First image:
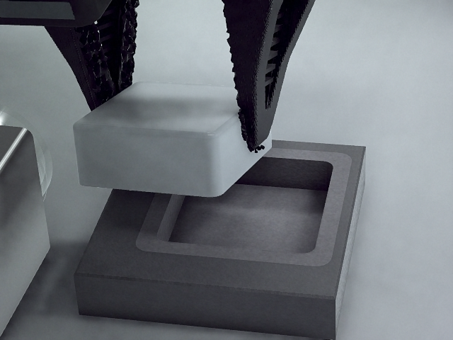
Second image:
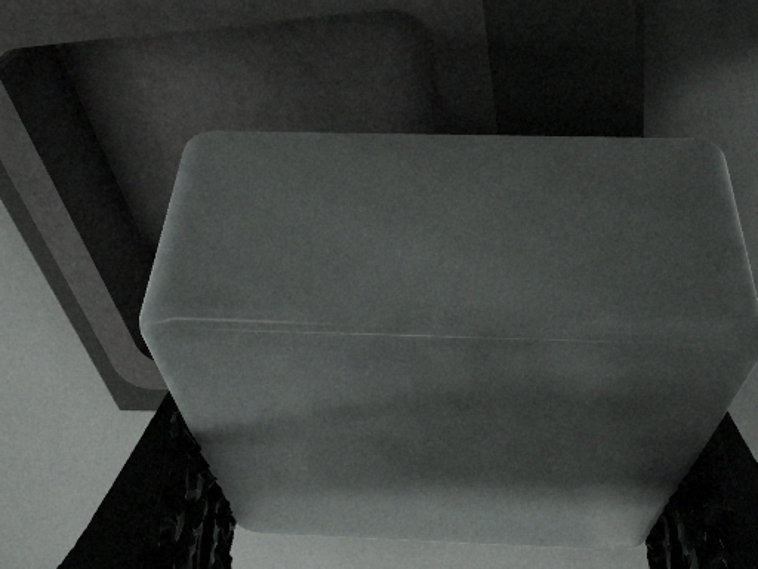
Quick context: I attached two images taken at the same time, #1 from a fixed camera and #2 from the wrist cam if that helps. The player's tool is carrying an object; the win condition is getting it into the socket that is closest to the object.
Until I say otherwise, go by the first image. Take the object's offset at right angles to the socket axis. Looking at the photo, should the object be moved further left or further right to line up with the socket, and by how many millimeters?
Further right, 26.4 mm

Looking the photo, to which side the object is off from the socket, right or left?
Left

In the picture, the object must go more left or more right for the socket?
More right

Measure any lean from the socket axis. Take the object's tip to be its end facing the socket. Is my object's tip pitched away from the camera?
No.

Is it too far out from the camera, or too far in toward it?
Too far out from the camera, 12.5 mm.

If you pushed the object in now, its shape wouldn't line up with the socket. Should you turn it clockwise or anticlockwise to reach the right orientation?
Turn it anticlockwise.

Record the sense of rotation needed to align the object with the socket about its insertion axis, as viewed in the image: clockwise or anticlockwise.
anticlockwise
